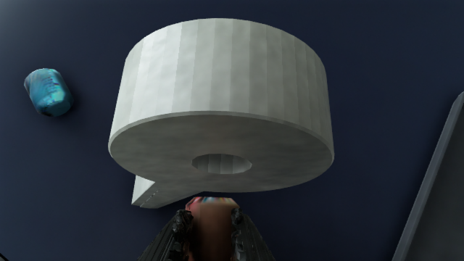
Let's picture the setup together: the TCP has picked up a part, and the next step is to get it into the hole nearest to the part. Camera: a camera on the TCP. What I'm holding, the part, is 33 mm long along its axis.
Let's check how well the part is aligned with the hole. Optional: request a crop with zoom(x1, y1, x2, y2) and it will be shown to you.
zoom(160, 101, 320, 261)
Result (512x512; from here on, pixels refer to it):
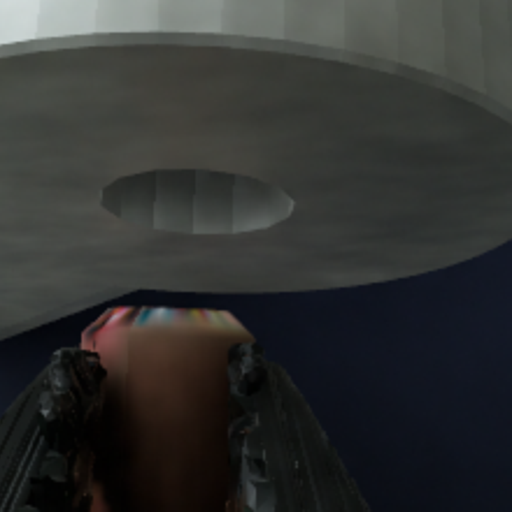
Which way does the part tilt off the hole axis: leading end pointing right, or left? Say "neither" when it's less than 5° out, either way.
neither
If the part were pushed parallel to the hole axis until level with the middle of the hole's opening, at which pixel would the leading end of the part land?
x=174, y=233
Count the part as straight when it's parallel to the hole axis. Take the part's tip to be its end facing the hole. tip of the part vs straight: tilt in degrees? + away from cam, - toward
-10.8°
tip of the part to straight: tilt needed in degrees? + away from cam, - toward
+10.8°
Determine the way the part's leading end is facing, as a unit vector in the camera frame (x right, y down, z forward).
[0.03, -0.97, 0.25]
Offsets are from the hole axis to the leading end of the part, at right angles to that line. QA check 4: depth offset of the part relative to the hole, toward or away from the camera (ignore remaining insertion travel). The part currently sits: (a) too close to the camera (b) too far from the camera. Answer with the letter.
b
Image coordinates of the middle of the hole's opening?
x=196, y=204
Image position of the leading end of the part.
x=169, y=310
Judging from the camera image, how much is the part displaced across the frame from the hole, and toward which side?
1.9 mm toward the left
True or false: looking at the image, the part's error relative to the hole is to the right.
False
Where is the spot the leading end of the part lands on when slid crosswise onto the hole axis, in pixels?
x=192, y=286
